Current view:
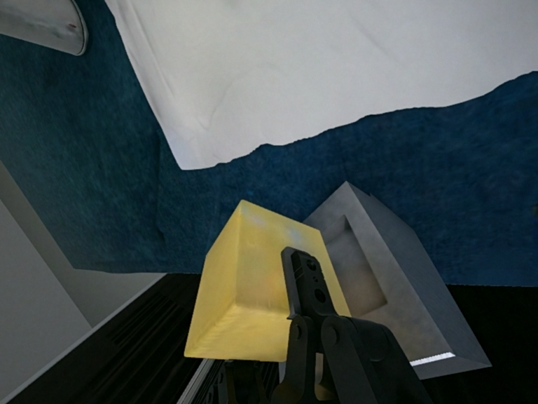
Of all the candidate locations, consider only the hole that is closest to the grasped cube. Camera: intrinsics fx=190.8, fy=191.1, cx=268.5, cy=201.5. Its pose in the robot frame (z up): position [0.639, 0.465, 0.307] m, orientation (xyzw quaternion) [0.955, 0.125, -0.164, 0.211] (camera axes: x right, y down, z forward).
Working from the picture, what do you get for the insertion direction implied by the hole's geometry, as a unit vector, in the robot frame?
[0.80, -0.39, -0.46]

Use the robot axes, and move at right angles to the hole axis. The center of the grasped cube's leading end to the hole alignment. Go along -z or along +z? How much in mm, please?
12.3 mm -z

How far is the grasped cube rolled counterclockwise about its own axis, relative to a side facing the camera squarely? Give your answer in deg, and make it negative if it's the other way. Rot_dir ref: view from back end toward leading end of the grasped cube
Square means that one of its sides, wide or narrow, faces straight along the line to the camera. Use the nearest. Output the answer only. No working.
33

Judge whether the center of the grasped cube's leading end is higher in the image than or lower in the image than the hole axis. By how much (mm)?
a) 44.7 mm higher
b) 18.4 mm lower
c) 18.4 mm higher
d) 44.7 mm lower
b

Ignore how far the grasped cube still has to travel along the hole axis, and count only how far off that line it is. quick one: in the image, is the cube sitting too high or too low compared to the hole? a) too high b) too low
b

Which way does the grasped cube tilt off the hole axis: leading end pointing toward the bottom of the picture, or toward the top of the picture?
up

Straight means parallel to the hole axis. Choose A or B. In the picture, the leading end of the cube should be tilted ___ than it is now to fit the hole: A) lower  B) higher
A

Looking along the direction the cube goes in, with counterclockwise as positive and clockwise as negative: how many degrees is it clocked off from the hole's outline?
2°
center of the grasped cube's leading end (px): [303, 292]
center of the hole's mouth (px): [324, 274]
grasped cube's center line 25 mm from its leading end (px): [275, 285]
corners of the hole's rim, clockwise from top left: [291, 258], [344, 213], [389, 304], [302, 342]
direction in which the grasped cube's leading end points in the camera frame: [0.85, 0.37, 0.37]
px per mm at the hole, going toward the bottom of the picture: 1.3
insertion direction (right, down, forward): [0.83, 0.42, 0.35]
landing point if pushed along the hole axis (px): [318, 297]
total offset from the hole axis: 18.4 mm
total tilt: 4°
